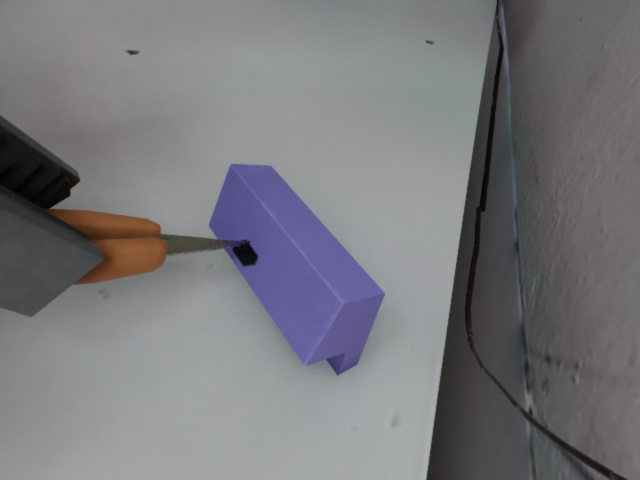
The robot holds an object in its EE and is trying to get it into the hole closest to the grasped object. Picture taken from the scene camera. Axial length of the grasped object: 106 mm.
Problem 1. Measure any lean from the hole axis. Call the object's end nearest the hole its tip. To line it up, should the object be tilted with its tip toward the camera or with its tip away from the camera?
Tilt it 4° with its tip away from the camera.
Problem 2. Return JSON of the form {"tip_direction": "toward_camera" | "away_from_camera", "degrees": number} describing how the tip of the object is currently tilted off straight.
{"tip_direction": "toward_camera", "degrees": 4}
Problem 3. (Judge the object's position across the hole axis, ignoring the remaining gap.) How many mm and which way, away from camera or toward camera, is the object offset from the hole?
5.6 mm toward the camera.
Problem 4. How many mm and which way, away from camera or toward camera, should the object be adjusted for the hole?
5.6 mm away from the camera.
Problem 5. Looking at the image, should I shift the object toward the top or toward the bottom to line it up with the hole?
Shift it toward the bottom of the image.
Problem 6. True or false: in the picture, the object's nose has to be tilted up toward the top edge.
True
